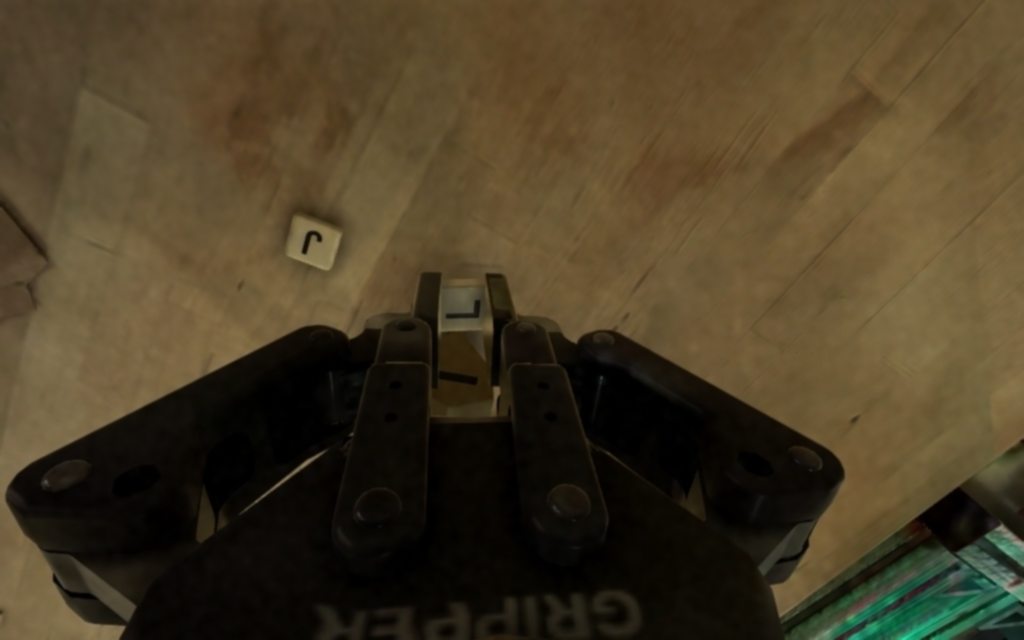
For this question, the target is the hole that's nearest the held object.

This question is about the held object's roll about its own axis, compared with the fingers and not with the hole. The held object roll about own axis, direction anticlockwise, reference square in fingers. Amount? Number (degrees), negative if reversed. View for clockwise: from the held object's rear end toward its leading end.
6

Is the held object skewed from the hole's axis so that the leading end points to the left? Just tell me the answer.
no

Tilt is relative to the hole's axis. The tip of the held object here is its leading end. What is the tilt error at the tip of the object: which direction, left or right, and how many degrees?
Right, 8°

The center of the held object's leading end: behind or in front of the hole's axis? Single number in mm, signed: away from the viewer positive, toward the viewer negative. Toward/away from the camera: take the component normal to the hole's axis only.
-4.8

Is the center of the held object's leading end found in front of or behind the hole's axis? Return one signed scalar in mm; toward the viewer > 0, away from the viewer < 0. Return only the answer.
4.8

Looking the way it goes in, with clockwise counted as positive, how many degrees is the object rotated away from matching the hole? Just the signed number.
-10

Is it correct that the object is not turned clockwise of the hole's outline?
Yes

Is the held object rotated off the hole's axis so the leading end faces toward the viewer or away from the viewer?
away
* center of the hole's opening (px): (451, 376)
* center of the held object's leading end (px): (462, 328)
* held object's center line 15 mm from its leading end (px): (463, 292)
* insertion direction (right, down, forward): [-0.23, 0.88, 0.42]
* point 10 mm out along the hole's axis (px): (456, 354)
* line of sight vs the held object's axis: 53°
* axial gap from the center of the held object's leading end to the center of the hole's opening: 24.0 mm
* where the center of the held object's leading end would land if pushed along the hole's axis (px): (450, 383)
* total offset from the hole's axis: 4.8 mm
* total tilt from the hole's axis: 13°
